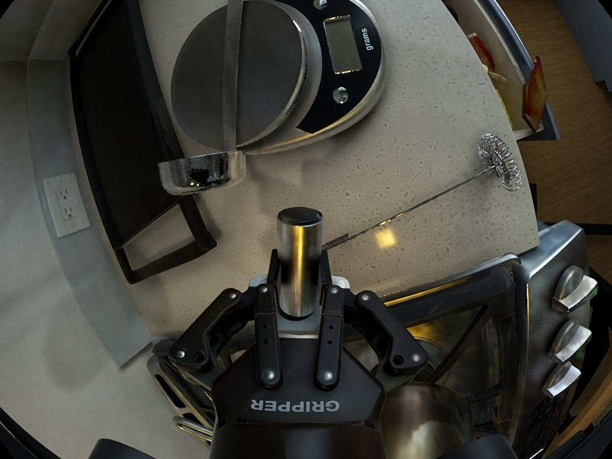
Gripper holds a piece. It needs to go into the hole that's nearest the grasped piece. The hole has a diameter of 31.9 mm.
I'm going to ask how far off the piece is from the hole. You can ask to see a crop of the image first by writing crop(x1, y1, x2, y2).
crop(210, 190, 400, 380)
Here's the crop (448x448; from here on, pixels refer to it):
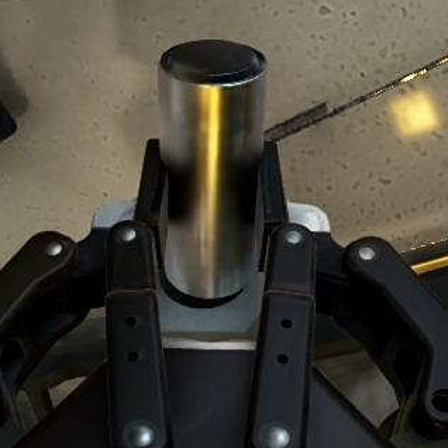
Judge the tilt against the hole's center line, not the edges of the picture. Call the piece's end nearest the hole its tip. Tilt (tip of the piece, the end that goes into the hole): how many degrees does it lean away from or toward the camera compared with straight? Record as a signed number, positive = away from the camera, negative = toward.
-5.3°
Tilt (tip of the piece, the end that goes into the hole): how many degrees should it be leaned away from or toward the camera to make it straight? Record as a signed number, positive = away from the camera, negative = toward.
5.3°
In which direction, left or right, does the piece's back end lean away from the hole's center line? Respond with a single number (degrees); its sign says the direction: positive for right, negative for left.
3.7
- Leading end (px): (209, 266)
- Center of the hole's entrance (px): (203, 273)
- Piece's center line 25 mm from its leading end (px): (210, 211)
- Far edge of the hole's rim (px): (201, 240)
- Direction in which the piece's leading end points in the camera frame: [-0.03, 0.88, 0.47]
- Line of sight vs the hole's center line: 39.6°
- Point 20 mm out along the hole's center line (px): (200, 234)
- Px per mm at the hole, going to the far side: 2.1
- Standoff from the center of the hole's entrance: 4 mm
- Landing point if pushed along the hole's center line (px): (209, 273)
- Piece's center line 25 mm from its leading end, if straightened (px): (205, 216)
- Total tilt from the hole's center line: 6.4°
